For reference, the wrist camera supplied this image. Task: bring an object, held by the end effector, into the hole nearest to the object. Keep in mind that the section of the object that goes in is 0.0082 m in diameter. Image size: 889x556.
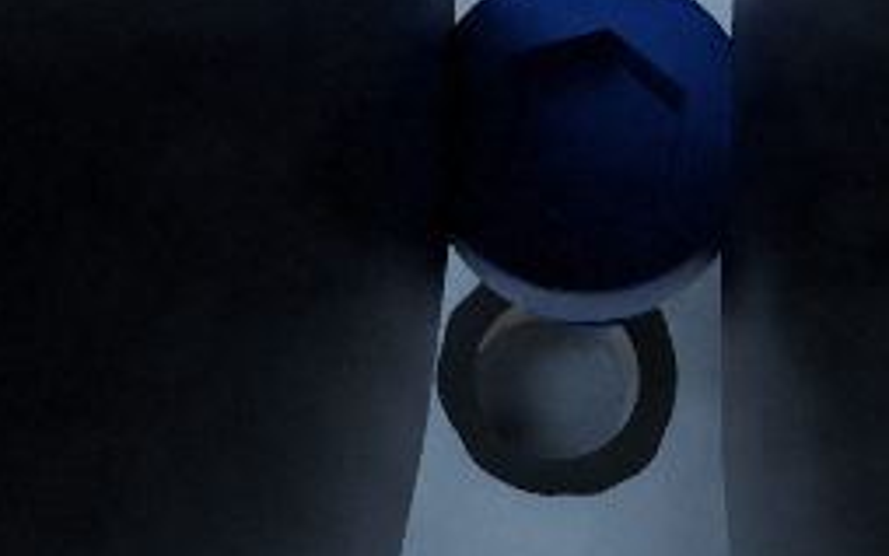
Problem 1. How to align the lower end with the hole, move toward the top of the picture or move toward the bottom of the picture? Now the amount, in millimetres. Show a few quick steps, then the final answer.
Lower end at x=594, y=240, hole at x=558, y=374
Gap along the axis ≈ 18.5 mm
Pushed straight in, it lands at x=560, y=304
Its miss has a component of 69.6 px toward the top of the picture
Scale that way ≈ 18.93 px/mm
Offset = 69.6 / 18.93 = 3.7 mm
So: 3.7 mm down
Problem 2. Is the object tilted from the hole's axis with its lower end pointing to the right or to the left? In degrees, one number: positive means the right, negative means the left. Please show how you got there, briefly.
Lower end at x=594, y=240
20 mm back along its center line: x=589, y=163
If it were straight, that would be at x=642, y=150
The difference has a component of 52.4 px to the left
At about 24.51 px/mm, that's 52.4 / 24.51 = 2.1 mm
Its upper end leans asin(2.1 / 20) = 6° that way, so its lower end points to the right
So: +6
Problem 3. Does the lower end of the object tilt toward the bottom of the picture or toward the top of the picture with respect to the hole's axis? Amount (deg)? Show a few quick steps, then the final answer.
Lower end at x=594, y=240
20 mm back along its center line: x=589, y=163
If it were straight, that would be at x=642, y=150
The difference has a component of 13.7 px toward the bottom of the picture
At about 24.24 px/mm, that's 13.7 / 24.24 = 0.6 mm
Its upper end leans asin(0.6 / 20) = 2° that way, so its lower end points toward the top of the picture
So: 2 deg up
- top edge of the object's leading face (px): x=594, y=153
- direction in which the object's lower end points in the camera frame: [-0.01, 0.30, 0.95]
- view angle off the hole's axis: 9 deg
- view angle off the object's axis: 9 deg
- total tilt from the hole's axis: 6 deg
